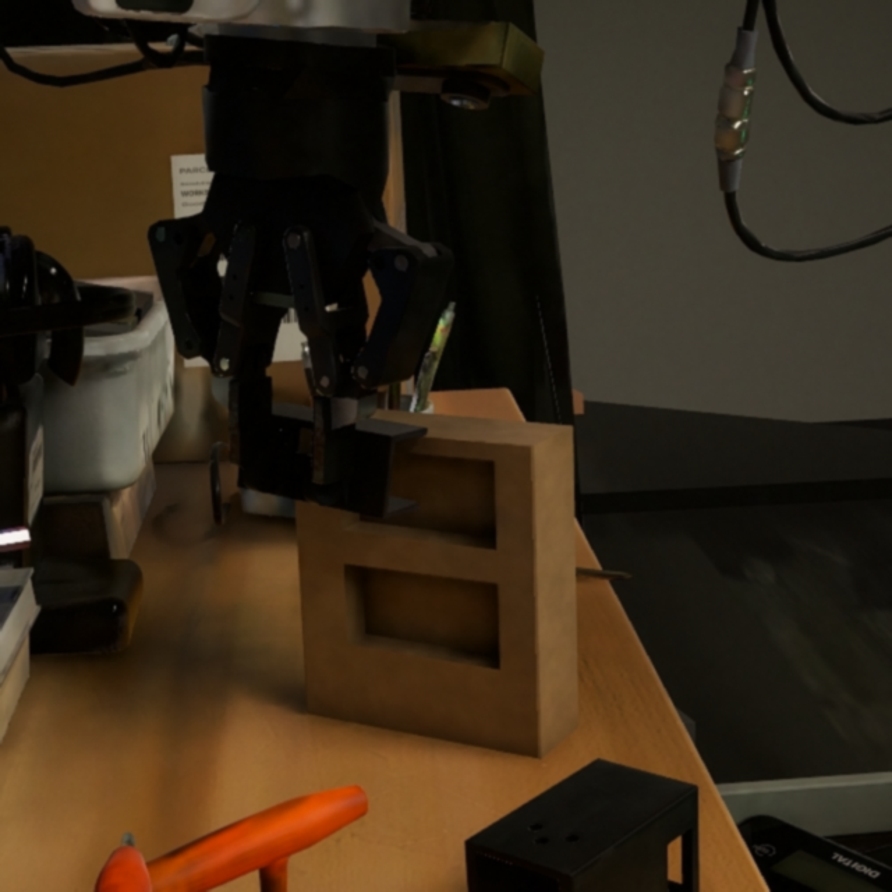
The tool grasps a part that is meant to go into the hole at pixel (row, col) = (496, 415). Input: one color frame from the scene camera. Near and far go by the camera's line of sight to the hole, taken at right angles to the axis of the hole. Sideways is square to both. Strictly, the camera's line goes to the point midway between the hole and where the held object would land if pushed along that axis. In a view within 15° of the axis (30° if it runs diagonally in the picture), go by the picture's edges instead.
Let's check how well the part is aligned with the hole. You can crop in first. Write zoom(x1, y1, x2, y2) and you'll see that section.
zoom(130, 250, 600, 720)
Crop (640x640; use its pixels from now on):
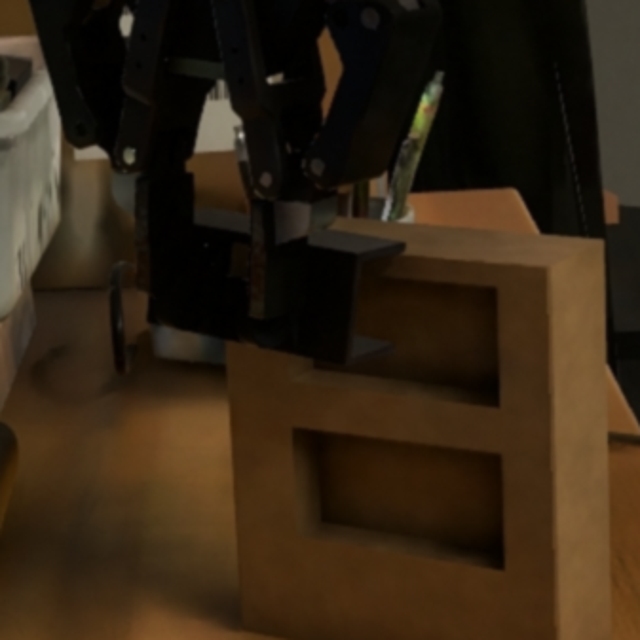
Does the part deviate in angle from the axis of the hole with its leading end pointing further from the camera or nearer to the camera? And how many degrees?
3.7° further
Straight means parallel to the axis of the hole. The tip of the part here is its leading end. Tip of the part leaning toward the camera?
No
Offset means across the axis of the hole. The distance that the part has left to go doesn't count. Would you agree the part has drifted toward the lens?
No
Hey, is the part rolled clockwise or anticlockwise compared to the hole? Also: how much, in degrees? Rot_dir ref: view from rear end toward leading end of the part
4.9° clockwise
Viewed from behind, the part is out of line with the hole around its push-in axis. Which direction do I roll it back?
Counterclockwise
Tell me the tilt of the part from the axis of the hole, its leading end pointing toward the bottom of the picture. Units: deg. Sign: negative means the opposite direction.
6.2
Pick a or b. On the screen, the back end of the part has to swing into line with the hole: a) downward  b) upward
a
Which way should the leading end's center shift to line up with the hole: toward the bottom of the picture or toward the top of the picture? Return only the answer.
Down
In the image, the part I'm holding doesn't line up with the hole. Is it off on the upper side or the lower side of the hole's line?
upper
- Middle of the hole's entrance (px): (389, 335)
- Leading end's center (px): (300, 277)
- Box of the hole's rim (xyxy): [283, 265, 500, 408]
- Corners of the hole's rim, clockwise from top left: (283, 265), (496, 287), (500, 408), (289, 381)
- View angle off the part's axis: 32.6°
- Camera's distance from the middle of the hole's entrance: 75.0 cm
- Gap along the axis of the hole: 4.5 mm
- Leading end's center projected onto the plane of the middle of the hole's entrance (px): (307, 274)
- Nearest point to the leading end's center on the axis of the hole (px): (382, 338)
